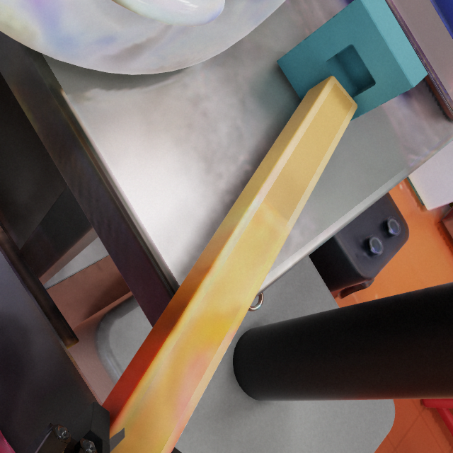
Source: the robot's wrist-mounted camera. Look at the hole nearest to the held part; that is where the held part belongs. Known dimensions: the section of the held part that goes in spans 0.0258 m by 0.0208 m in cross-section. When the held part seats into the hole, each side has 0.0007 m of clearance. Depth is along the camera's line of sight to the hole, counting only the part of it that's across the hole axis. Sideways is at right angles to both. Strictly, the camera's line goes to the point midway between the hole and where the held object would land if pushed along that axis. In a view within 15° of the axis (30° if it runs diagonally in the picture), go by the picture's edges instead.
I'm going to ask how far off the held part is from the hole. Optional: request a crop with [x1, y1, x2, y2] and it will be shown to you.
[210, 10, 390, 190]
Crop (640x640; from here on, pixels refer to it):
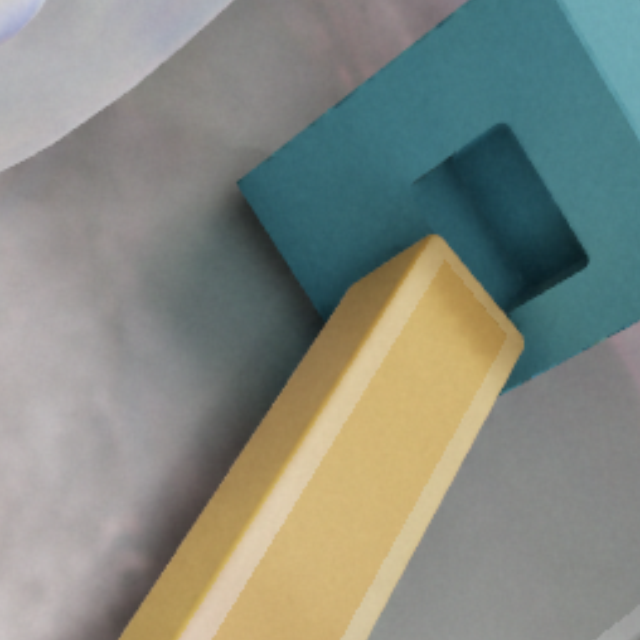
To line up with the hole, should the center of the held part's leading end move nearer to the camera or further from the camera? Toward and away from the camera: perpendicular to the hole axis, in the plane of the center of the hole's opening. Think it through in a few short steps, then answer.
Leading end at (439, 310), hole at (497, 224)
Gap along the axis ≈ 3.2 mm
Pushed straight in, it lands at (448, 303)
Its miss has a component of 86.2 px further from the camera
Scale that way ≈ 5.19 px/mm
Offset = 86.2 / 5.19 = 16.6 mm
=> Nearer
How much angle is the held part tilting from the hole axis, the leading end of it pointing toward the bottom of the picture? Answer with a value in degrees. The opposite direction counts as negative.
-13
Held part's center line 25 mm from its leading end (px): (388, 396)
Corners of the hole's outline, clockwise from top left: (405, 187), (504, 118), (593, 263), (490, 323)
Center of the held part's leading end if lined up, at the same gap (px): (488, 231)
